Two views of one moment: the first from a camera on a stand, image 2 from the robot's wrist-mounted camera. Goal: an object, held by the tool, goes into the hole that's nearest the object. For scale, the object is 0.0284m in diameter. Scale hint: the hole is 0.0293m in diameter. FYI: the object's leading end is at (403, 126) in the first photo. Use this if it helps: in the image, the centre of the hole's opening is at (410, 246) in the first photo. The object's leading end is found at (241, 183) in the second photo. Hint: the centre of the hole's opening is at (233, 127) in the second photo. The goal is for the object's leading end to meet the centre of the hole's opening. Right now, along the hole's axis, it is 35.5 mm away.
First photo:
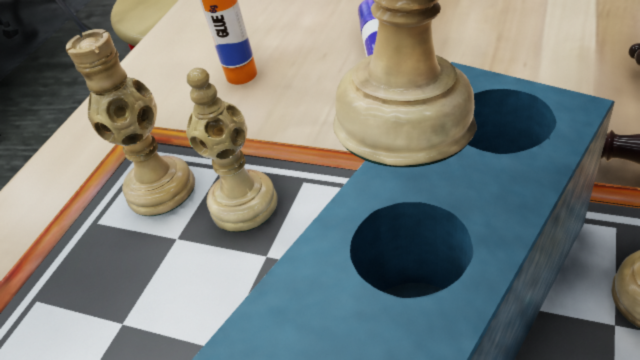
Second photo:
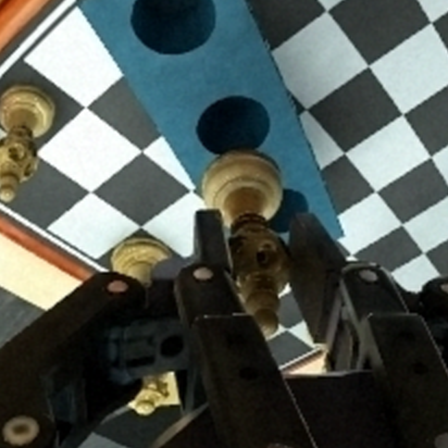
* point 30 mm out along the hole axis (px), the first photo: (403, 156)
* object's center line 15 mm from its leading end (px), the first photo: (405, 60)
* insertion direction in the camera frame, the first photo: [0.15, 0.70, 0.70]
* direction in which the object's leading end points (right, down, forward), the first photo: [0.07, 0.77, 0.63]
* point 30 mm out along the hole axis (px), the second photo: (245, 176)
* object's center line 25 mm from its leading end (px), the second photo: (250, 228)
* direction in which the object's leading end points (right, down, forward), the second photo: [0.00, -0.63, 0.78]
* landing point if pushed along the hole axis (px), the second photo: (228, 123)
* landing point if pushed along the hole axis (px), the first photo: (411, 236)
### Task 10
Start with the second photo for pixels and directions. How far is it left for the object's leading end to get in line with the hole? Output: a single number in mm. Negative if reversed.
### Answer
-1.9
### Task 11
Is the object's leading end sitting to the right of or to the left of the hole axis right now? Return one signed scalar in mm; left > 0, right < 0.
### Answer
1.9
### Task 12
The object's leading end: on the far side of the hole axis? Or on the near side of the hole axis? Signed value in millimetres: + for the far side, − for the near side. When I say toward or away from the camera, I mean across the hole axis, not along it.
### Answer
-2.4
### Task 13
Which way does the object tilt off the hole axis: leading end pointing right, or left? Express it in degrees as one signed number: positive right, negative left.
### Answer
1
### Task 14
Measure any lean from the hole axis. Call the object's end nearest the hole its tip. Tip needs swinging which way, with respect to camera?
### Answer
Toward the camera.
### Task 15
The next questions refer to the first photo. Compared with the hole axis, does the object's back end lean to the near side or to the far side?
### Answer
far side
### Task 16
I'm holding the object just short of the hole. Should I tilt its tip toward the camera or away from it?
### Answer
Away from the camera.
